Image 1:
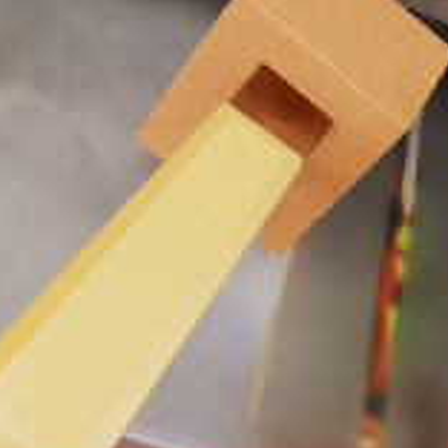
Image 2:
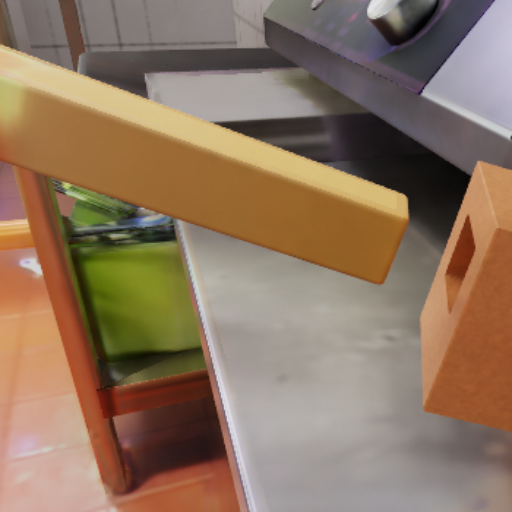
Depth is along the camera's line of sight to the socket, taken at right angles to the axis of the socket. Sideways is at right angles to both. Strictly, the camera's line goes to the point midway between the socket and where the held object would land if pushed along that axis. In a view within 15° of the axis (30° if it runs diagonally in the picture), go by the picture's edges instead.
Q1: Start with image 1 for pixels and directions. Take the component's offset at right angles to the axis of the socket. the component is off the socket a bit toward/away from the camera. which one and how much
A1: toward, 1.6 mm
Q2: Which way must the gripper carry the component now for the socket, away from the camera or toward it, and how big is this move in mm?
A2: Away from the camera, 1.6 mm.
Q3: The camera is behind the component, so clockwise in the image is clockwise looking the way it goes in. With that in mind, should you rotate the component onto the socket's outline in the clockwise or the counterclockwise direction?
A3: Rotate it in the clockwise direction.
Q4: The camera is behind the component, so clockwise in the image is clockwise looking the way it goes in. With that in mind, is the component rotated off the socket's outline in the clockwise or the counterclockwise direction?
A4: It's rotated off in the counterclockwise direction.
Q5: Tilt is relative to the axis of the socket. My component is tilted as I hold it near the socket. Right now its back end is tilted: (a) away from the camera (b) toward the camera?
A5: b
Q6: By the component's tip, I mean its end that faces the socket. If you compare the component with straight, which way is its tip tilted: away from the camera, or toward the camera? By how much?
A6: Away from the camera, 4 degrees
